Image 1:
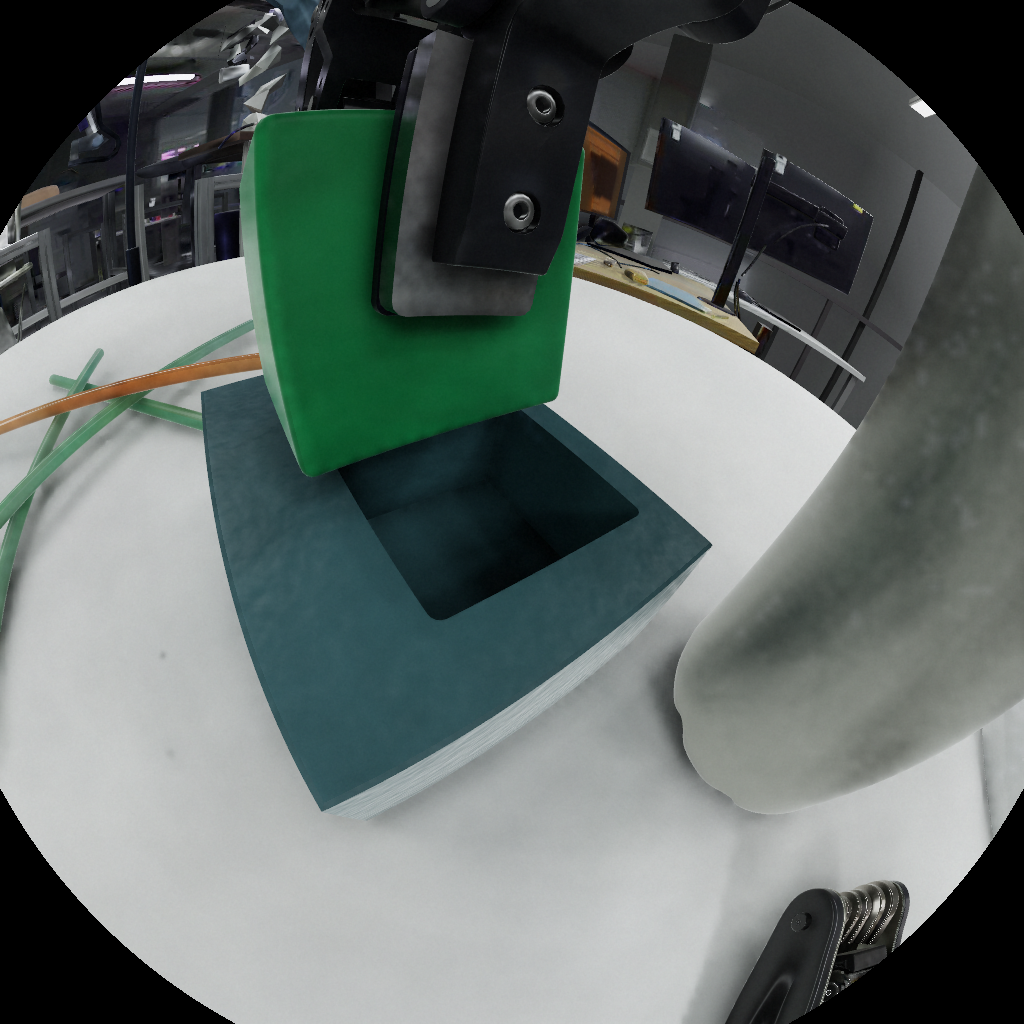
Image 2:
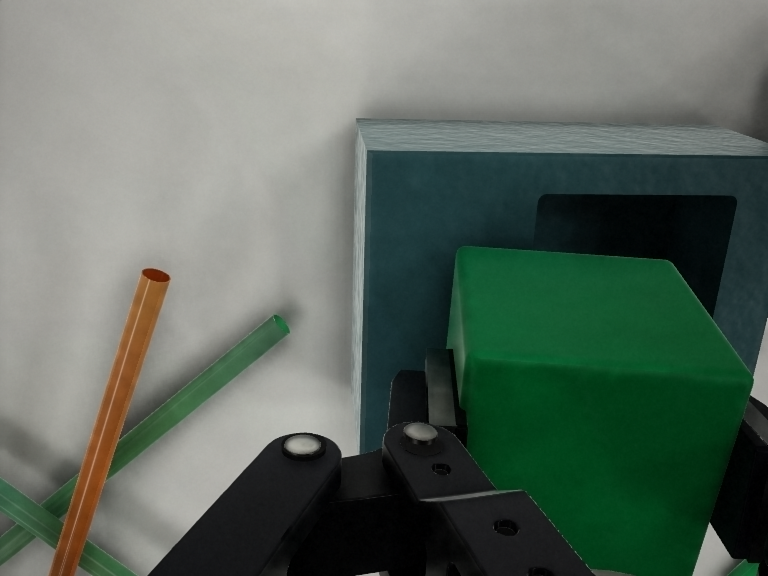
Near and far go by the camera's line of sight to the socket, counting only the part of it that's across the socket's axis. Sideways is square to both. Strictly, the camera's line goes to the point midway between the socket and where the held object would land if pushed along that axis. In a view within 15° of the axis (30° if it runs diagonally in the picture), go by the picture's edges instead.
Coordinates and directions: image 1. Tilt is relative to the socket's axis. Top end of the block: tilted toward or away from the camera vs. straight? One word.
away
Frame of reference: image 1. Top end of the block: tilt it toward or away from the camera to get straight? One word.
toward
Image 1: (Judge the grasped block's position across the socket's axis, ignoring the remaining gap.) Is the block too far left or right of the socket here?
left
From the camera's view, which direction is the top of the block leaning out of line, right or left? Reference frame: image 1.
Left
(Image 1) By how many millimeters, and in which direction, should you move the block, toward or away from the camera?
13.2 mm toward the camera
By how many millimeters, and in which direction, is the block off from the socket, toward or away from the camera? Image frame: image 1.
13.2 mm away from the camera
